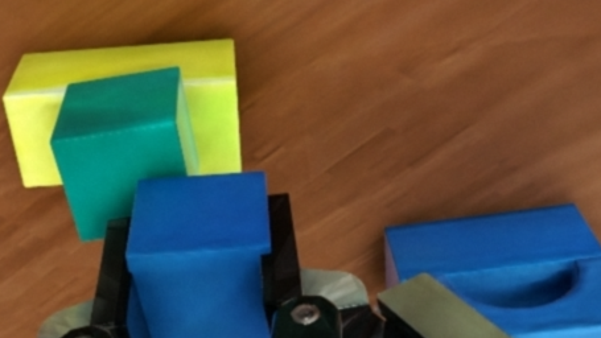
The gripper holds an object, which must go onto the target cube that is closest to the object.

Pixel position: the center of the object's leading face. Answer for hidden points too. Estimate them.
(206, 227)
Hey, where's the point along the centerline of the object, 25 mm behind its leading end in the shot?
(205, 296)
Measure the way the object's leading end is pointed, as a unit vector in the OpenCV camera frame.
[0.03, -0.60, 0.80]
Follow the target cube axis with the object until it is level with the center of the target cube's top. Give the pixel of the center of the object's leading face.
(206, 220)
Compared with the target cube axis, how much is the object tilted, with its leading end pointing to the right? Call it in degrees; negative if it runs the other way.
1
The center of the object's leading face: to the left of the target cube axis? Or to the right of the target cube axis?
Right
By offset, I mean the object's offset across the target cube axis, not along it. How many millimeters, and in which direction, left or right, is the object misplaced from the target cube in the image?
19.5 mm, right
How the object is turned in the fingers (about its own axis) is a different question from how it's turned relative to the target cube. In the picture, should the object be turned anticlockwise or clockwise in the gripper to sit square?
anticlockwise
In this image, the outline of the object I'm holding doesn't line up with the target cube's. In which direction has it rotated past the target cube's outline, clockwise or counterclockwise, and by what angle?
Clockwise, 5°.
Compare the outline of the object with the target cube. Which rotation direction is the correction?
Counterclockwise
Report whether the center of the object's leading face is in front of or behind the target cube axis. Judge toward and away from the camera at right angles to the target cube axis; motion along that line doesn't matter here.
Behind
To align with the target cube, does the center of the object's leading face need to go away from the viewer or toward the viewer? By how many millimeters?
Toward, 8.1 mm
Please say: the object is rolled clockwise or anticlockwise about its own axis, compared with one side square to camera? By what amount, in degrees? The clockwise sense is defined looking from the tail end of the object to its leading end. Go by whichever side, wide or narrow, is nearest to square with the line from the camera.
Anticlockwise, 6°
